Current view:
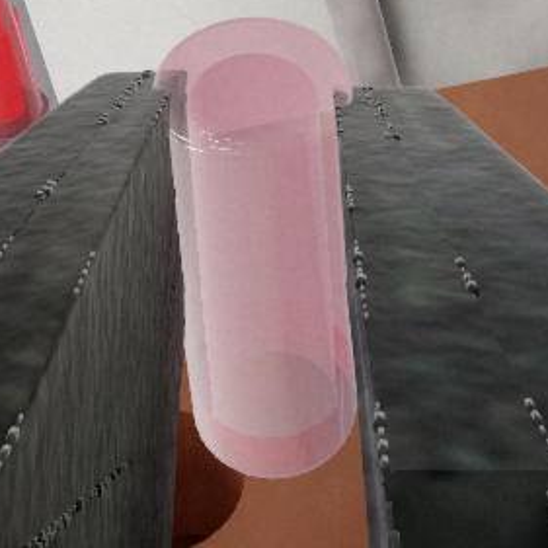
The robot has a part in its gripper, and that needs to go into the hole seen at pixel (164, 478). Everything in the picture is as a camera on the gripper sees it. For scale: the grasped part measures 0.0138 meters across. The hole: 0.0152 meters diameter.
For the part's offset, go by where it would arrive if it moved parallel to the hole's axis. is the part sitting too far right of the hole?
yes
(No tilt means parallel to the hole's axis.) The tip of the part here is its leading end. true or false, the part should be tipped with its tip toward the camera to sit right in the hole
true
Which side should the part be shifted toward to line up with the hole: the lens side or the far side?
the far side
